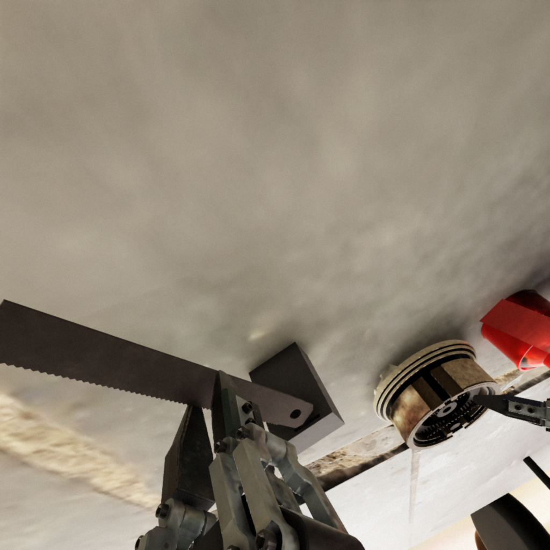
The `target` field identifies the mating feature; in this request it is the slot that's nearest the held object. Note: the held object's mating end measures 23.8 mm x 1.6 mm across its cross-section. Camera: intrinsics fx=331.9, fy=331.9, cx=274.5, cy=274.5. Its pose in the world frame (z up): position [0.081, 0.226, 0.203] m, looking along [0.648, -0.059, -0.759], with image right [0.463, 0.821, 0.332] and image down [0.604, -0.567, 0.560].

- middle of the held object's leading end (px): (307, 416)
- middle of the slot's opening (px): (306, 423)
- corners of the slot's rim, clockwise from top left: (293, 430), (318, 413), (320, 416), (294, 432)
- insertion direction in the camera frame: [0.46, 0.60, 0.65]
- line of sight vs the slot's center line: 29 degrees
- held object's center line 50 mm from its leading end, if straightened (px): (278, 393)
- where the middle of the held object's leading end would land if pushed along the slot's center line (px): (309, 418)
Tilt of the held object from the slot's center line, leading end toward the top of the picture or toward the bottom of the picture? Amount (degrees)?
up, 8 degrees
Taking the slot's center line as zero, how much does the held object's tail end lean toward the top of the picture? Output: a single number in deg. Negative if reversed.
-8
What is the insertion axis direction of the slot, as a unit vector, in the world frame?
[1.00, 0.00, 0.00]
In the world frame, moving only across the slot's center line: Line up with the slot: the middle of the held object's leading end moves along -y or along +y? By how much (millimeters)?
-y, 4 mm
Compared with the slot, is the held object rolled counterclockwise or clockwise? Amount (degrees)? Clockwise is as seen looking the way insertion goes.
counterclockwise, 14 degrees
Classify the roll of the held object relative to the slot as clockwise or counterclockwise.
counterclockwise
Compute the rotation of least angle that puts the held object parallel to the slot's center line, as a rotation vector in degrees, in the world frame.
[0, -3, -13]
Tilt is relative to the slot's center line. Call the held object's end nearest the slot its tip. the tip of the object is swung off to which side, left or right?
right
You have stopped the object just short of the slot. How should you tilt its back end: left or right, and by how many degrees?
Right, 10°
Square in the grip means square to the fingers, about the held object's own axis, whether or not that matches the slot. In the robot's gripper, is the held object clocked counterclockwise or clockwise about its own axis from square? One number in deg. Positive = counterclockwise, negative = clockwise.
7
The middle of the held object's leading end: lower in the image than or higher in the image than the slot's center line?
higher
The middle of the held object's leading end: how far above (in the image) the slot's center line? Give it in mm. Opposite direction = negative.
3
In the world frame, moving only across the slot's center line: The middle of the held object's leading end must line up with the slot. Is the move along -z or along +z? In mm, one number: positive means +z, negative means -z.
2
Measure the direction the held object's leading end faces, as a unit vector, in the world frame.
[0.97, 0.22, -0.06]
